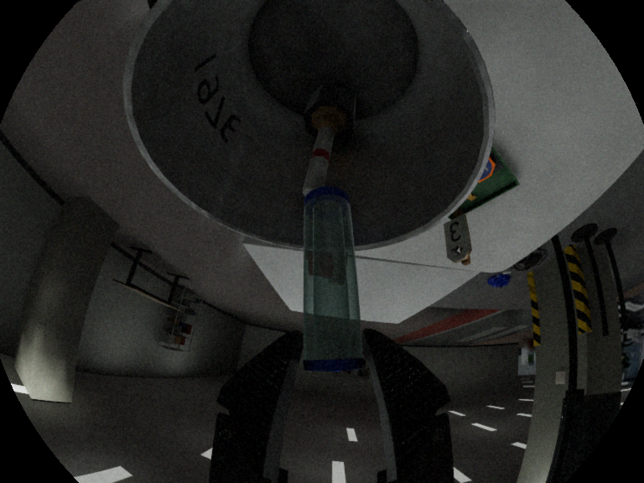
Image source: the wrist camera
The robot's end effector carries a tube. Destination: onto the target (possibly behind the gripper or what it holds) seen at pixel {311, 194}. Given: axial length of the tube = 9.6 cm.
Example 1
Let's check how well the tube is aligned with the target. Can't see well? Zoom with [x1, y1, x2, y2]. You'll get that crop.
[280, 180, 400, 300]
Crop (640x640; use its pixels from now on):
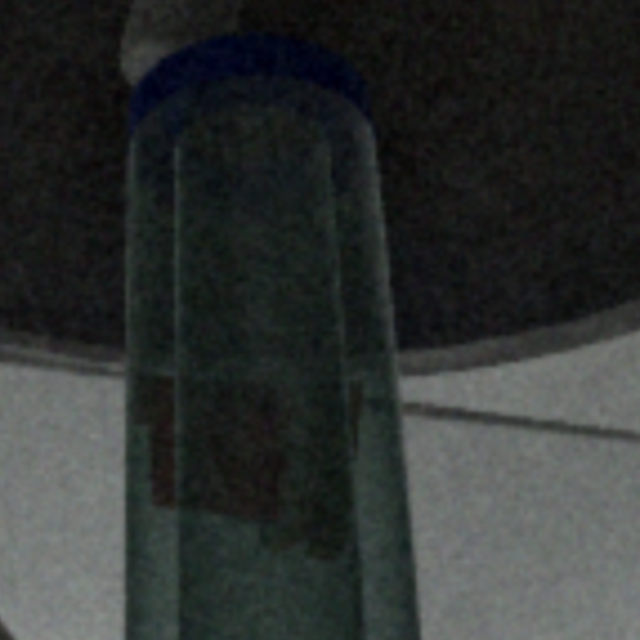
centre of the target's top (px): x=170, y=76
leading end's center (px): x=250, y=111
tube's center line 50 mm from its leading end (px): x=267, y=525
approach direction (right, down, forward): [0.15, -0.87, 0.46]
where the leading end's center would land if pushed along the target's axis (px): x=253, y=91
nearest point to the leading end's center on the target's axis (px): x=165, y=95
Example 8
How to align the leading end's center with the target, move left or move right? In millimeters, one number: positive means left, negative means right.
9.9
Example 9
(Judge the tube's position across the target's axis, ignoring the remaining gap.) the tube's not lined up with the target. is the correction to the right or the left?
to the left
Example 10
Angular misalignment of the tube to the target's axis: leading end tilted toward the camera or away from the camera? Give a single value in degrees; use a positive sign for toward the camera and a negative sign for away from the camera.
-2
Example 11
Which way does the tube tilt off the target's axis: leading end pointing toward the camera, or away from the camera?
away
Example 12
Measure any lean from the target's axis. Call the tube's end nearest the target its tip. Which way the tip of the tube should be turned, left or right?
It should be turned to the right.
